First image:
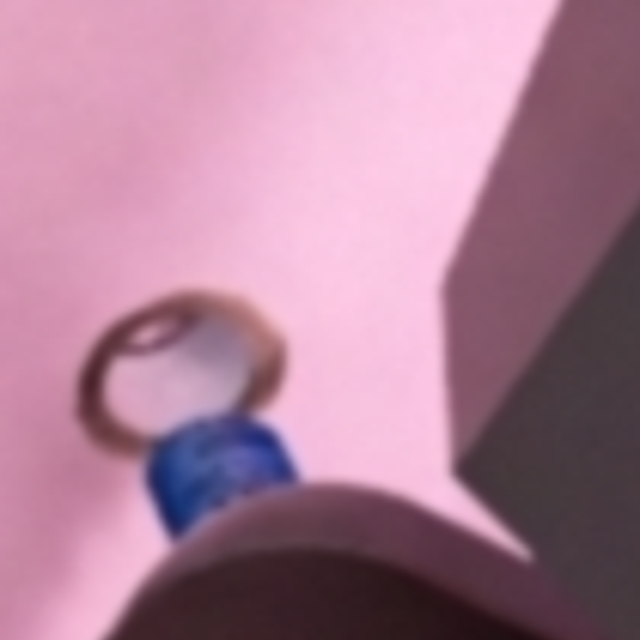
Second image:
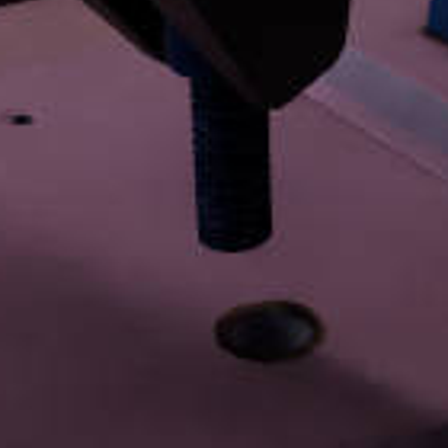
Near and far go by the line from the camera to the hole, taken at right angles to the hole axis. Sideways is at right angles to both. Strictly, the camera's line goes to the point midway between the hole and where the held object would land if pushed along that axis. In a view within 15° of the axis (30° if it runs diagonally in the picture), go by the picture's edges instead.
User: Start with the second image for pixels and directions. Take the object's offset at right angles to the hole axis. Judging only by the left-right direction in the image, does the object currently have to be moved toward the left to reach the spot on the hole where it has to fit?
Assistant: No

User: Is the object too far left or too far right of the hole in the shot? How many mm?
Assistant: Left, 3.7 mm

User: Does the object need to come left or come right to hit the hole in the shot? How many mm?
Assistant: Right, 3.7 mm
